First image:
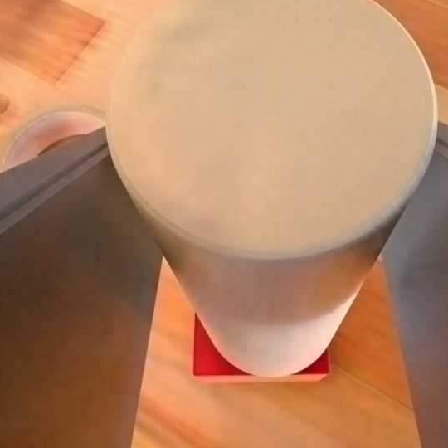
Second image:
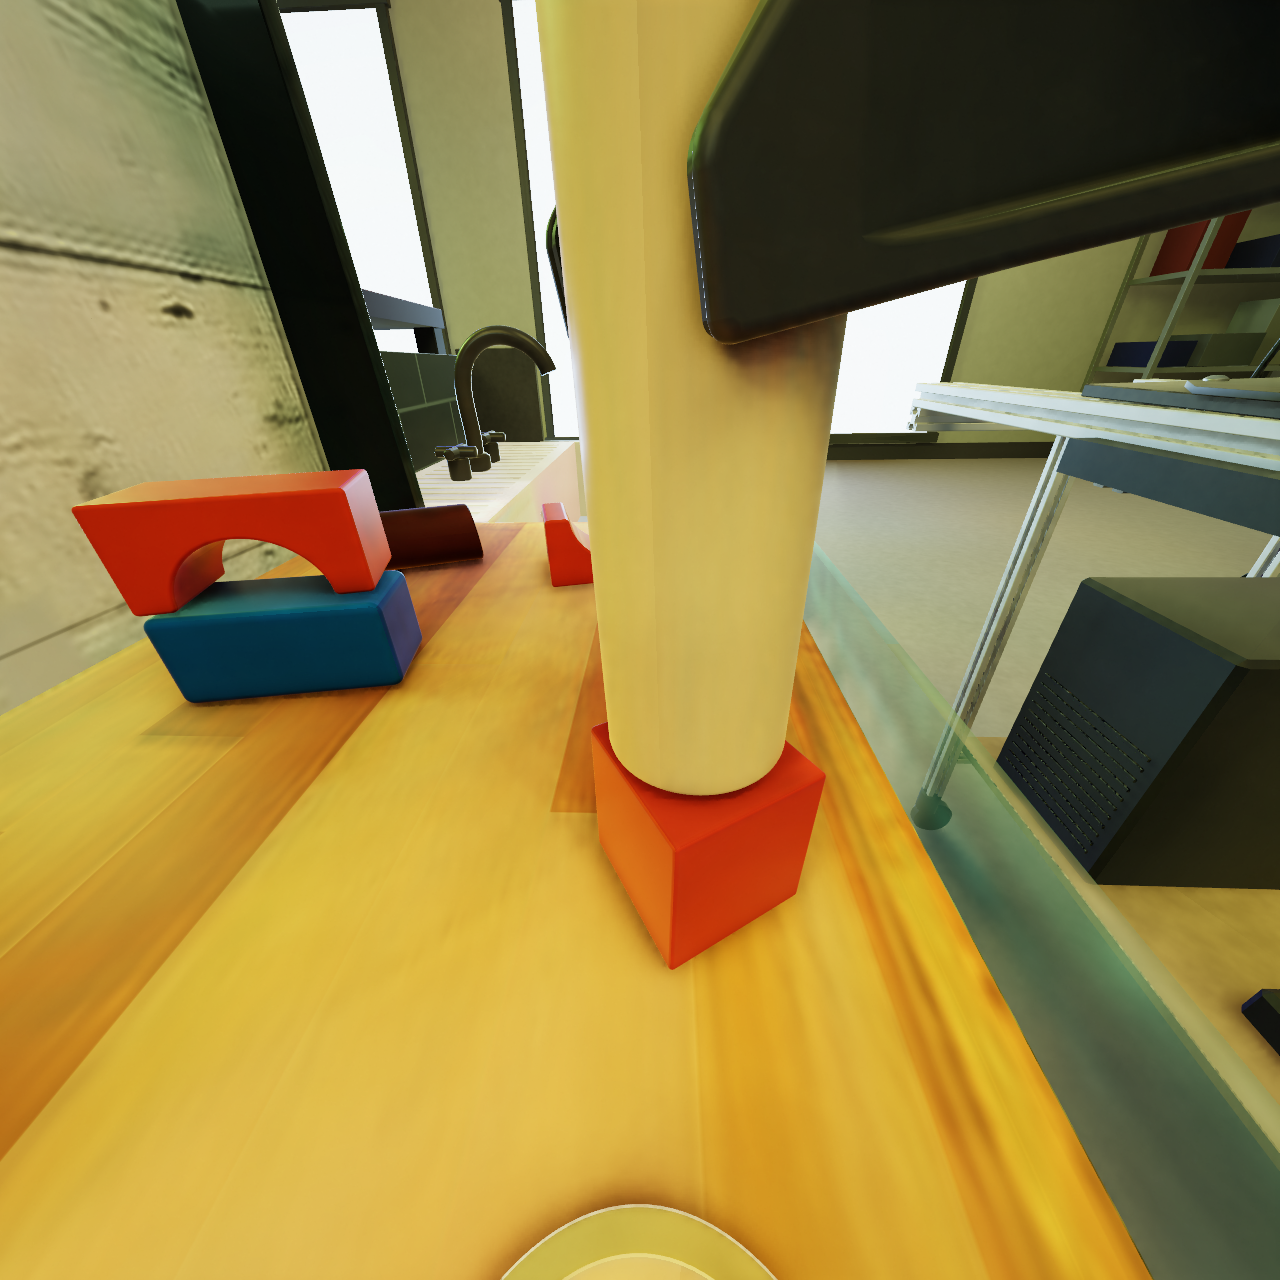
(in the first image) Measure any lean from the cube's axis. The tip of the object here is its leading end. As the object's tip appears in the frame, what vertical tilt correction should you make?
Tip tilted up
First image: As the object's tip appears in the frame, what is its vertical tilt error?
Tip tilted down
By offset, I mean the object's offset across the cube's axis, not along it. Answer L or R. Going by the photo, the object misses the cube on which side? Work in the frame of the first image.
R
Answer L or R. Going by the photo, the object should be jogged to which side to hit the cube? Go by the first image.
L
